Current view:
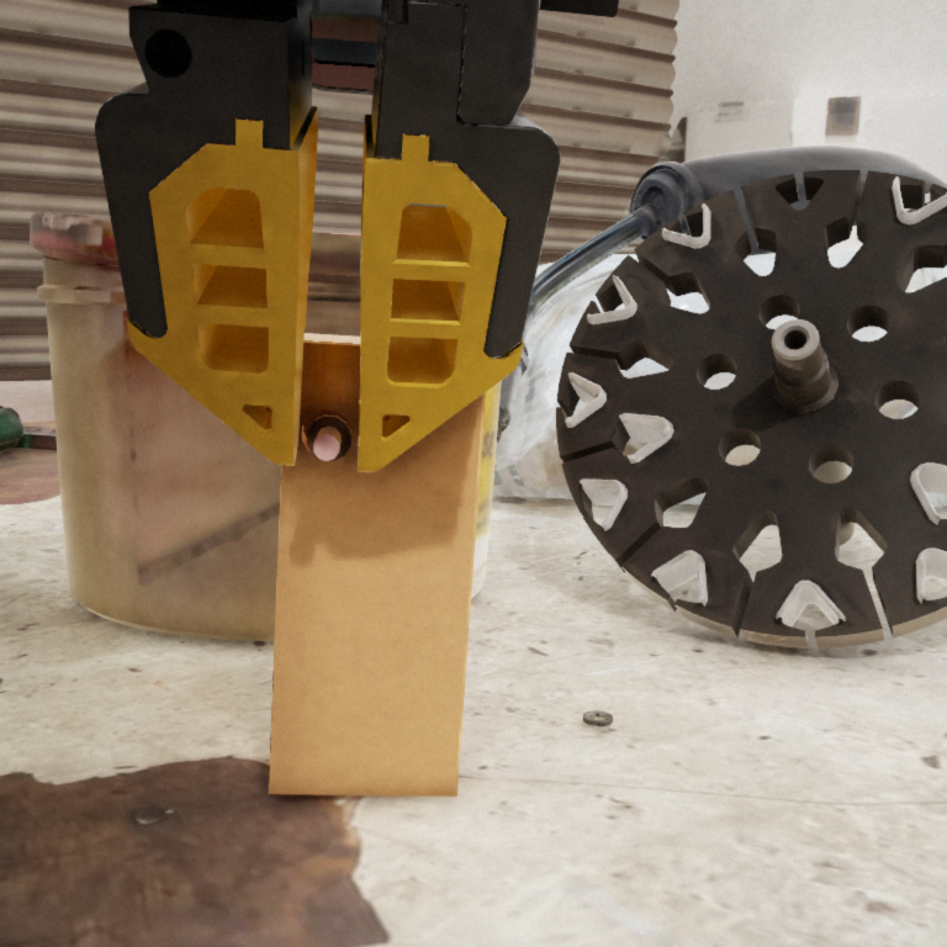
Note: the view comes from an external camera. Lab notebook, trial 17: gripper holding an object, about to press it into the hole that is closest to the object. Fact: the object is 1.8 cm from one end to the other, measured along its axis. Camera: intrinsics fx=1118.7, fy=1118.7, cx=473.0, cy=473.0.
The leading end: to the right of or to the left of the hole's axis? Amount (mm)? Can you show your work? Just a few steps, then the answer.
Leading end at x=329, y=437, hole at x=326, y=434
Gap along the axis ≈ 2.7 mm
Pushed straight in, it lands at x=329, y=435
Its miss has a component of 2.9 px to the right
Scale that way ≈ 5.39 px/mm
Offset = 2.9 / 5.39 = 0.5 mm
Final answer: 0.5 mm right

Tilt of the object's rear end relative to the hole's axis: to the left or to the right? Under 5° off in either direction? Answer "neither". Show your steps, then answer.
Leading end at x=329, y=437
10 mm back along its center line: x=328, y=442
If it were straight, that would be at x=328, y=445
The difference has a component of 0.4 px to the left
At about 5.73 px/mm, that's 0.4 / 5.73 = 0.1 mm
Its rear end leans asin(0.1 / 10) = 1° that way, so its leading end points to the right
Final answer: neither

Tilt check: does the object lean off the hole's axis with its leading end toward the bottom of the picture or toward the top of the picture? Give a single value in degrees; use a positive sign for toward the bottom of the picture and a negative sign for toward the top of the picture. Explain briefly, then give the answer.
Leading end at x=329, y=437
10 mm back along its center line: x=328, y=442
If it were straight, that would be at x=328, y=445
The difference has a component of 2.5 px toward the top of the picture
At about 5.62 px/mm, that's 2.5 / 5.62 = 0.4 mm
Its rear end leans asin(0.4 / 10) = 2° that way, so its leading end points toward the bottom of the picture
Final answer: 2
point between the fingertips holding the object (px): x=327, y=456
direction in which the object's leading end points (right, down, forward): [-0.11, -0.13, 0.98]
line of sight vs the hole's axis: 8°
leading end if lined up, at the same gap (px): x=326, y=436
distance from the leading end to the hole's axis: 0.5 mm
